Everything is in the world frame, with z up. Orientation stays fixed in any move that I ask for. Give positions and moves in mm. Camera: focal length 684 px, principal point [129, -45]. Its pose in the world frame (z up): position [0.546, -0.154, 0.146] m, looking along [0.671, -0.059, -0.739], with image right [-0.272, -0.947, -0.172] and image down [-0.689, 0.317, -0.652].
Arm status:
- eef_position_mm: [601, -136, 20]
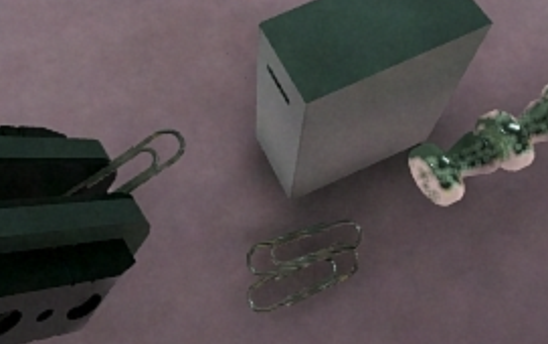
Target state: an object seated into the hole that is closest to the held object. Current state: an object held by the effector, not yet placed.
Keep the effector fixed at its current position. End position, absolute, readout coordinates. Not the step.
[601, -136, 20]
